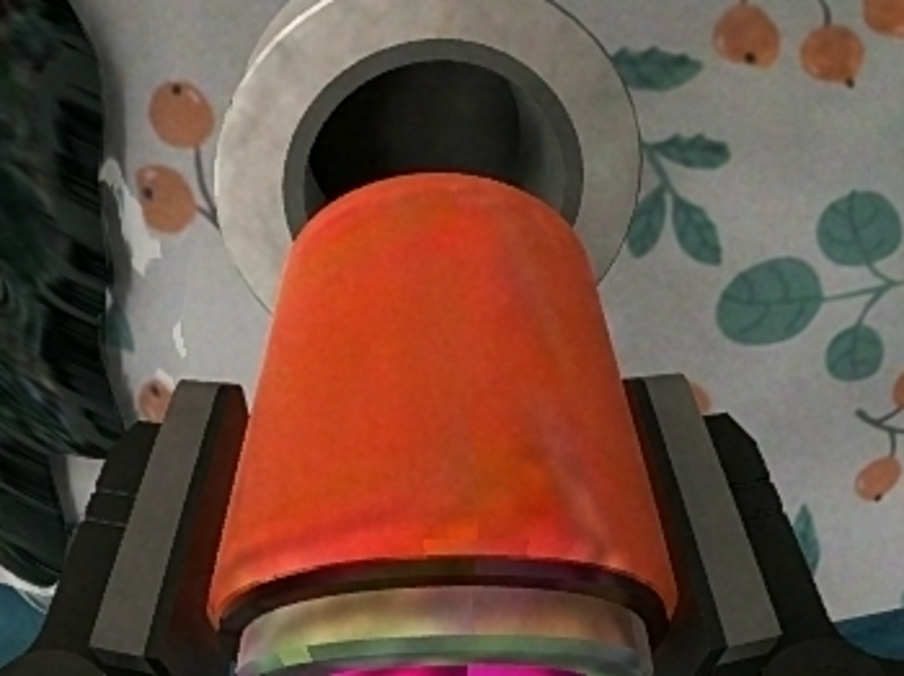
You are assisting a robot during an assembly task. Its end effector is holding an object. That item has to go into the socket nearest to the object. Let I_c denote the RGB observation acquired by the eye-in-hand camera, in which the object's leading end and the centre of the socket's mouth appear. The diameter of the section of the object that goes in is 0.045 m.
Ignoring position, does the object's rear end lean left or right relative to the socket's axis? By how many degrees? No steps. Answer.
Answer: 12° left
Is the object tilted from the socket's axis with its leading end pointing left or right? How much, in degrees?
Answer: 12° right
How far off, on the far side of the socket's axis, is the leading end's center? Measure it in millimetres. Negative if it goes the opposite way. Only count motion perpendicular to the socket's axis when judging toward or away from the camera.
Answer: 1.6
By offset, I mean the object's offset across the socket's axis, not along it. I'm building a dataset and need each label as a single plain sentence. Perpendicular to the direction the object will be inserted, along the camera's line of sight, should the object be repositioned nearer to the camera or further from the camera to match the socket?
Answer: It should be repositioned nearer to the camera.
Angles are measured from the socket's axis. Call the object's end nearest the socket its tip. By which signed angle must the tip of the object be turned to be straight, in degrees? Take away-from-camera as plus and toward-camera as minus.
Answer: +11°
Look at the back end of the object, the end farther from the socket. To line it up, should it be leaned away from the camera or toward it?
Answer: Toward it
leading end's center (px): (438, 298)
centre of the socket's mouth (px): (437, 192)
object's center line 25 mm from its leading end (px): (442, 442)
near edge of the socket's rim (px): (394, 68)
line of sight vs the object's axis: 44°
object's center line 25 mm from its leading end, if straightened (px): (472, 404)
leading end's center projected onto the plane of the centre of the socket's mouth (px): (410, 210)
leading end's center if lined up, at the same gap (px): (472, 275)
